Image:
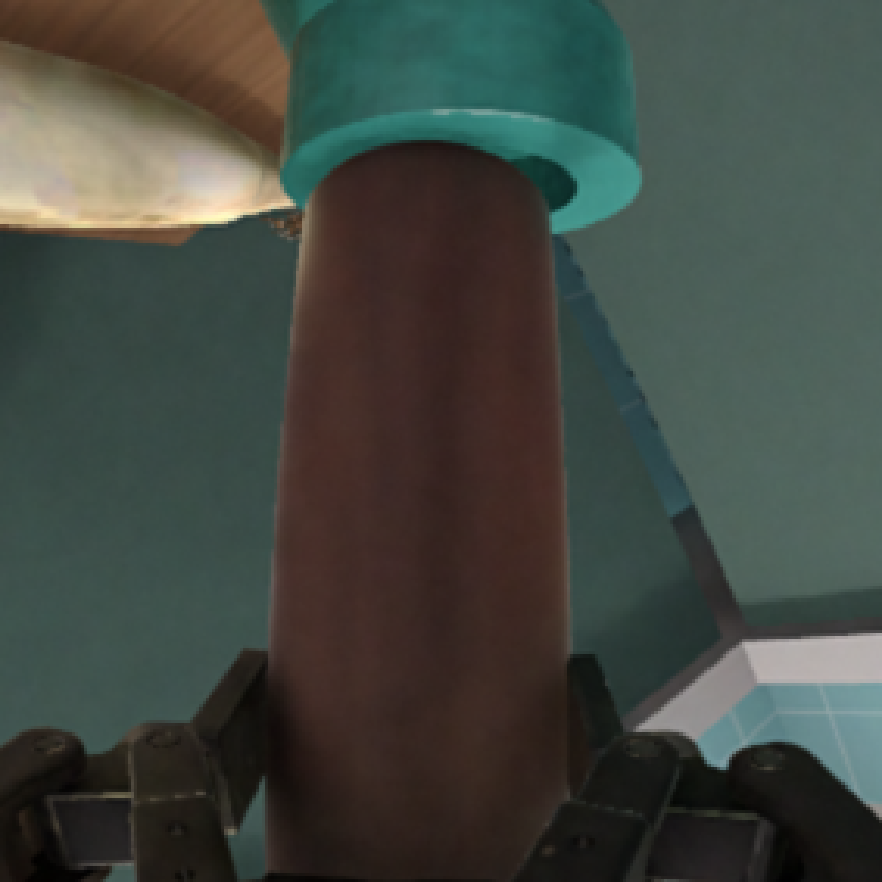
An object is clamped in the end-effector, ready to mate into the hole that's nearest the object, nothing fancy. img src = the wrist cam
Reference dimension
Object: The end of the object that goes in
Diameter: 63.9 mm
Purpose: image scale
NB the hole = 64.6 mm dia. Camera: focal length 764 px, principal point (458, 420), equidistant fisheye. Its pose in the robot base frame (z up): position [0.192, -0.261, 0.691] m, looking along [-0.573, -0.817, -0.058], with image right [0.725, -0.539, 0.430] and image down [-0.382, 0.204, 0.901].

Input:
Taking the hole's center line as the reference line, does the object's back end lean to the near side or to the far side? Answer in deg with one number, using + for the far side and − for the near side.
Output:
-17
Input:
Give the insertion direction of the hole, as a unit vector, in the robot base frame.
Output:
[0.35, -0.26, -0.90]
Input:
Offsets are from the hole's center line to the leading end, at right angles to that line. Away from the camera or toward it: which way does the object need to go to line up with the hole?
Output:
away
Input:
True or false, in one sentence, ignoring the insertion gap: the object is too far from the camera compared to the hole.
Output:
False, it is not too far from the camera.
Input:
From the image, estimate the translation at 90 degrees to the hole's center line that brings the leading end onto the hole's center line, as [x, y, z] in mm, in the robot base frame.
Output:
[0.7, -12.1, 3.8]
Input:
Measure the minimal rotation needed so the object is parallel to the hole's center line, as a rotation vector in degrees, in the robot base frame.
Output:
[12, -9, 7]
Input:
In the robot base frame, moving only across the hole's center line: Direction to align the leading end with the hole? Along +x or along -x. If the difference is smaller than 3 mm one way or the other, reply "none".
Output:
none
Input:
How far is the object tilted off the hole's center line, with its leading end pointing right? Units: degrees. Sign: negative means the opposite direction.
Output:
0
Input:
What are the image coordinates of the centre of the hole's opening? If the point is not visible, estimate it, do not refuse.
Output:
(460, 191)
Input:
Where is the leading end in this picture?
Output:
(427, 215)
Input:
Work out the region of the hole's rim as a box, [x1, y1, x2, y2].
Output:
[343, 144, 577, 227]
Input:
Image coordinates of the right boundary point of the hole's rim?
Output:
(575, 194)
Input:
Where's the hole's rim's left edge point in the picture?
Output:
(344, 191)
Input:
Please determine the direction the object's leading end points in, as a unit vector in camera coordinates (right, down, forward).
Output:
[0.00, -0.94, 0.35]
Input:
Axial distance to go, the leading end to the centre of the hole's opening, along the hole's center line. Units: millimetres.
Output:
10.3 mm
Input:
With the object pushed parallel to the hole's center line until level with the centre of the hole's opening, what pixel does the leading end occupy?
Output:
(428, 179)
